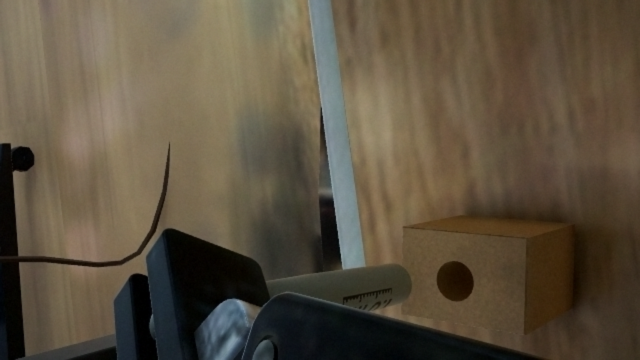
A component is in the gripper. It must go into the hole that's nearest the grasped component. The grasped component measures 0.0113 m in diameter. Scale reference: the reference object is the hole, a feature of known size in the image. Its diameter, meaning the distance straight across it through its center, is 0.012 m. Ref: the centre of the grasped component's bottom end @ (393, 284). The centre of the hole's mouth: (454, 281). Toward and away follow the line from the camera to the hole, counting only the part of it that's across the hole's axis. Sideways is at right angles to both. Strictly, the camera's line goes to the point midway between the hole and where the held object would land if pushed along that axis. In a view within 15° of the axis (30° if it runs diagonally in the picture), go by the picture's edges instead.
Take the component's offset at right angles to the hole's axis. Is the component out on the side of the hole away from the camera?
Yes
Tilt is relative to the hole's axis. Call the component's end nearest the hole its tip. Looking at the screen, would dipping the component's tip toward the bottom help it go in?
No
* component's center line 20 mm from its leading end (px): (356, 290)
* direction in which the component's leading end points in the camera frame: [0.53, 0.03, 0.85]
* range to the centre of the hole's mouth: 23.3 cm
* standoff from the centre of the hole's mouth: 29.8 mm
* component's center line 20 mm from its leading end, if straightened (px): (352, 296)
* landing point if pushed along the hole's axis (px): (443, 268)
